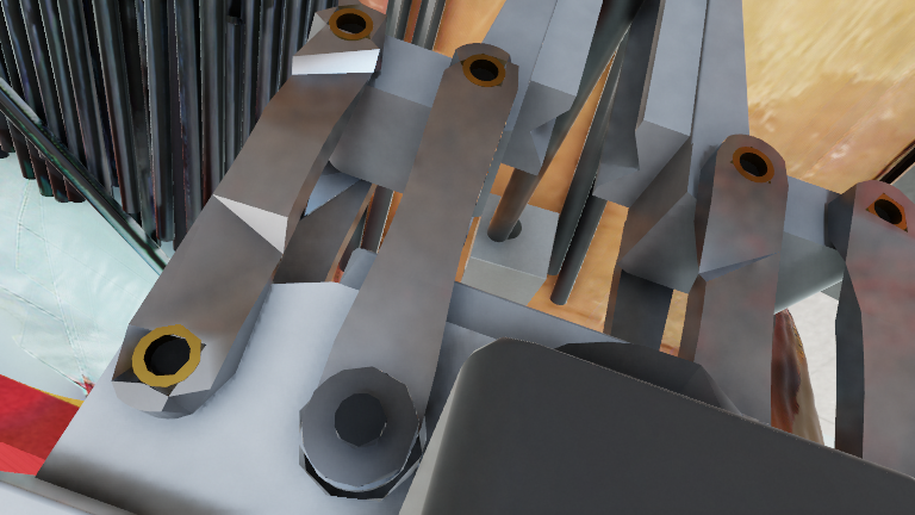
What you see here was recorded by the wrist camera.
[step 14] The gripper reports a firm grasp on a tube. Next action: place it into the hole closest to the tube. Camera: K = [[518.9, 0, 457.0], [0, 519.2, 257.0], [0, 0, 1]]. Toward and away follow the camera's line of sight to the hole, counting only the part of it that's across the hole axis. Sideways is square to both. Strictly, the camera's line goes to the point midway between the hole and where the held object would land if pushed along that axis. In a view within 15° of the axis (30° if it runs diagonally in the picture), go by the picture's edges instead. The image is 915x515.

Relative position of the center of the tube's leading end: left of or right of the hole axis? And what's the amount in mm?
2.4 mm left
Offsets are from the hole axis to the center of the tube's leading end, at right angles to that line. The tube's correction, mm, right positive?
2.4 mm
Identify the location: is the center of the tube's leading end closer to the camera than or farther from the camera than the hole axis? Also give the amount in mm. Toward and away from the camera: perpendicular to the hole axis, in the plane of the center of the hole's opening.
8.4 mm closer
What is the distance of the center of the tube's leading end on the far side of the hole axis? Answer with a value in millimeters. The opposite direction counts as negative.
-8.4
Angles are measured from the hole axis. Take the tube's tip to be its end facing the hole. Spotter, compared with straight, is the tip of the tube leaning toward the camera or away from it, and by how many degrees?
Away from the camera, 7°
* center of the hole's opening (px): [505, 225]
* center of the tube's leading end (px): [497, 232]
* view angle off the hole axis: 30°
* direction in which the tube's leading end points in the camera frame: [-0.10, 0.30, 0.95]
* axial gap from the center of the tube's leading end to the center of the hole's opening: 4.4 mm
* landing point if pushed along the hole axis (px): [496, 236]
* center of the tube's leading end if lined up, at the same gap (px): [507, 221]
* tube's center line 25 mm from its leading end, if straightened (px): [507, 209]
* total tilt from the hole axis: 7°
